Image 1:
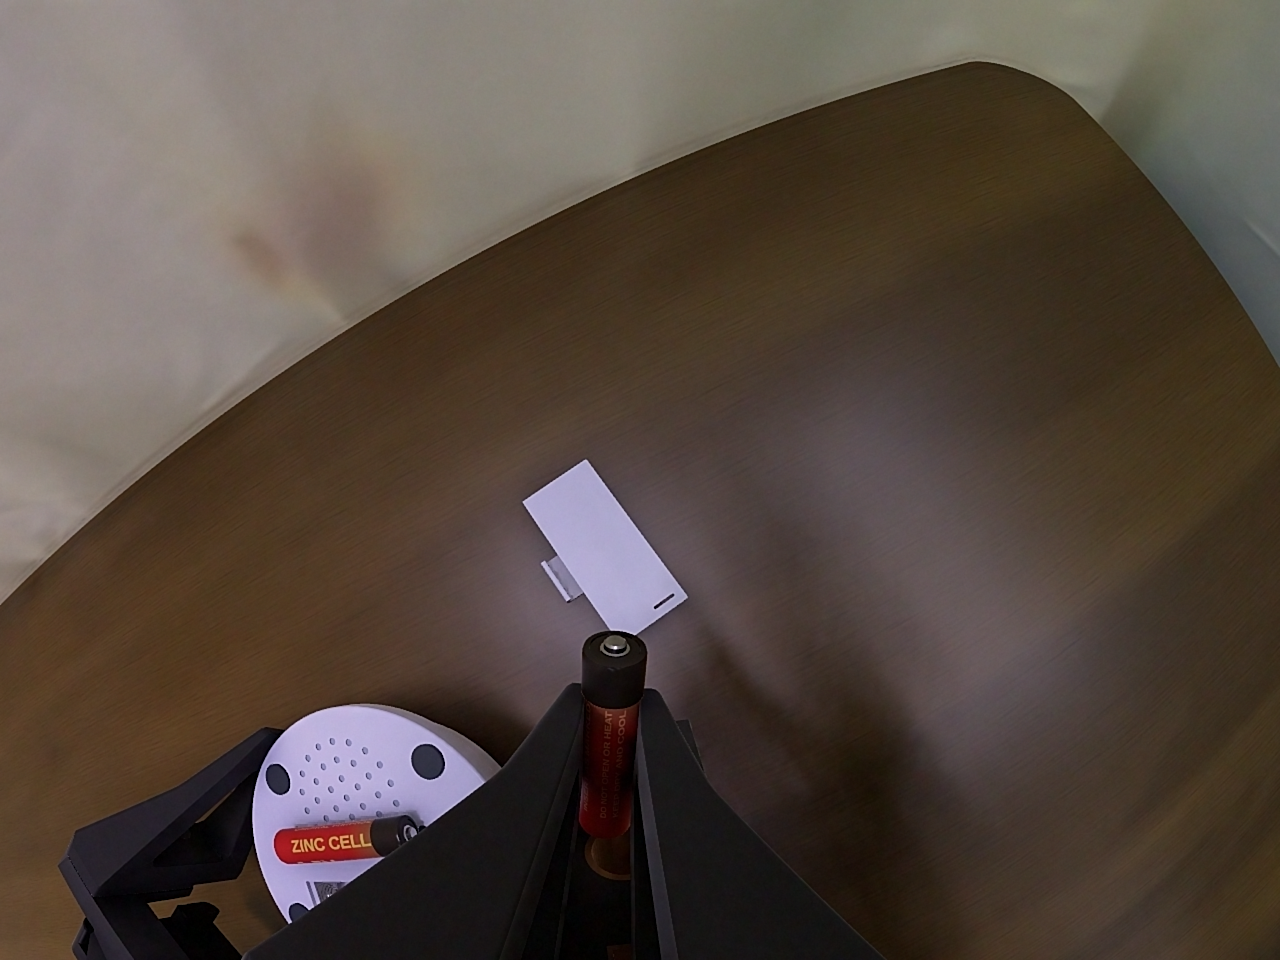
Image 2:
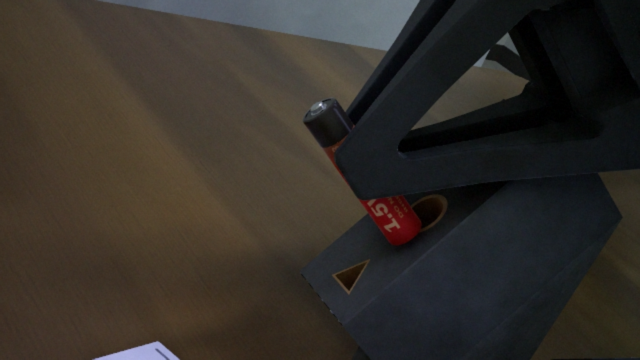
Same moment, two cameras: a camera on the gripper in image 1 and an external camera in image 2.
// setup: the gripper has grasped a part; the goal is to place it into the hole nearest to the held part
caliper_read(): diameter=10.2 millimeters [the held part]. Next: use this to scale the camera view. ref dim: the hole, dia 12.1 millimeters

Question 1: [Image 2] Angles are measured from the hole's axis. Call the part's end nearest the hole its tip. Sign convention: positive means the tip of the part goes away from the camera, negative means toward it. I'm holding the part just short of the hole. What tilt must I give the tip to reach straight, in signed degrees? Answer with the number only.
6
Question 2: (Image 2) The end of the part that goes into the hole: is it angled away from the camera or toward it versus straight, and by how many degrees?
Toward the camera, 6°
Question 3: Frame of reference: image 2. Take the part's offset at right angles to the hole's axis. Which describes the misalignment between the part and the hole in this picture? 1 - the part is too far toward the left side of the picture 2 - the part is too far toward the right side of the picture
1
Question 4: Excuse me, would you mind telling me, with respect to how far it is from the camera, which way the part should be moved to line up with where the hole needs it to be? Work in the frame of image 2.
Farther from the camera
